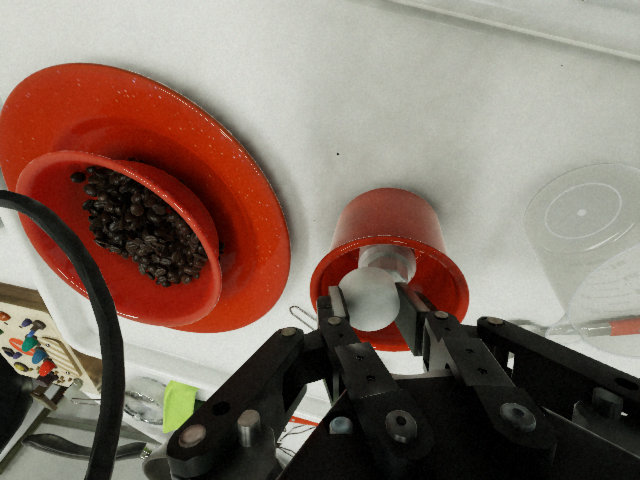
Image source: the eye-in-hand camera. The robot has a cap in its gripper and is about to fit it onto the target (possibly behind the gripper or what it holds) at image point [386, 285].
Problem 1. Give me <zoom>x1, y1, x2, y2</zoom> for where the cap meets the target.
<zoom>290, 190, 440, 340</zoom>
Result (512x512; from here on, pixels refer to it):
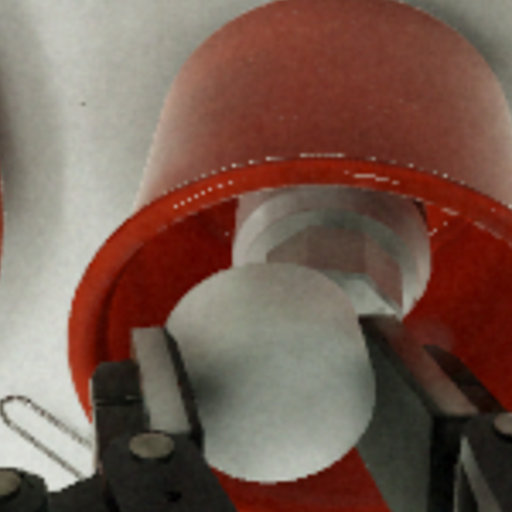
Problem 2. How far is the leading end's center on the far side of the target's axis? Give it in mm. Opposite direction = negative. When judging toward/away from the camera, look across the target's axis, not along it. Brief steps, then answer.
Leading end at (259, 346), target at (330, 324)
Gap along the axis ≈ 19.8 mm
Pushed straight on, it lands at (267, 268)
Its miss has a component of 51.2 px closer to the camera
Scale that way ≈ 4.32 px/mm
Offset = 51.2 / 4.32 = 11.9 mm
Final answer: -11.9
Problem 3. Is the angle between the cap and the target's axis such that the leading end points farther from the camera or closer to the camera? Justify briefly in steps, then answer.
Leading end at (259, 346)
10 mm back along its center line: (272, 387)
If it were straight, that would be at (255, 392)
The difference has a component of 4.7 px closer to the camera
At about 4.72 px/mm, that's 4.7 / 4.72 = 1.0 mm
Its rear end leans asin(1.0 / 10) = 6° that way, so its leading end points farther from the camera
Final answer: Farther
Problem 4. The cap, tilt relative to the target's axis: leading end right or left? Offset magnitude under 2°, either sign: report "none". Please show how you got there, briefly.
Leading end at (259, 346)
10 mm back along its center line: (272, 387)
If it were straight, that would be at (255, 392)
The difference has a component of 16.8 px right
At about 6.7 px/mm, that's 16.8 / 6.7 = 2.5 mm
Its rear end leans asin(2.5 / 10) = 14° that way, so its leading end points left
Final answer: Left
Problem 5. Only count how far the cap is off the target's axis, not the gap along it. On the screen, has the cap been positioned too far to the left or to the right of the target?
It has been positioned too far to the left.
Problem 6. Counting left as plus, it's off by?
11.5 mm
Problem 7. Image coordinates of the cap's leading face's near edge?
(259, 262)
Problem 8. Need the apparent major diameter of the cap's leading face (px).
202
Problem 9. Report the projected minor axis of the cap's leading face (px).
159
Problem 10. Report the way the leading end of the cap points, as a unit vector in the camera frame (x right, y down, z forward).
[-0.06, -0.46, 0.88]
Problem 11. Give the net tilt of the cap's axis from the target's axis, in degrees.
16
